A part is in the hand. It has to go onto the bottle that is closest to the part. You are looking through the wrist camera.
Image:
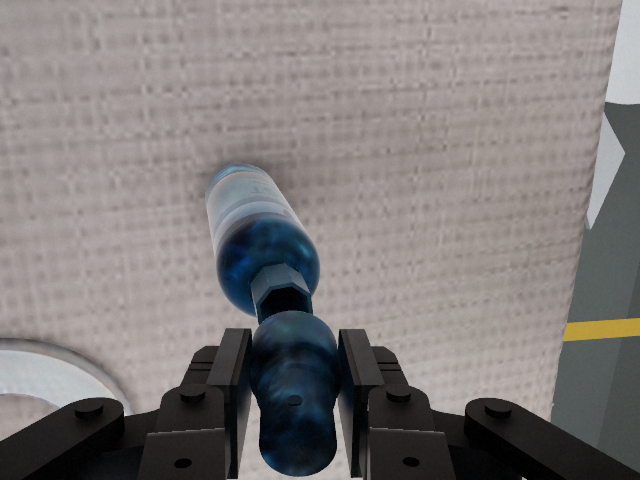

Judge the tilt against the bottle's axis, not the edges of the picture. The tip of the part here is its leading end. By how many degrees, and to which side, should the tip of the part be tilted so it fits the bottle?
11° to the left
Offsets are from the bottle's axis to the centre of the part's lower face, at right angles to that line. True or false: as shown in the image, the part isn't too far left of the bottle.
False
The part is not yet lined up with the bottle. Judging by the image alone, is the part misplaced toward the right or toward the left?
Toward the left
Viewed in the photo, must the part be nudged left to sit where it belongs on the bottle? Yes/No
No
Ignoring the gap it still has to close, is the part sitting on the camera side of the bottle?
No
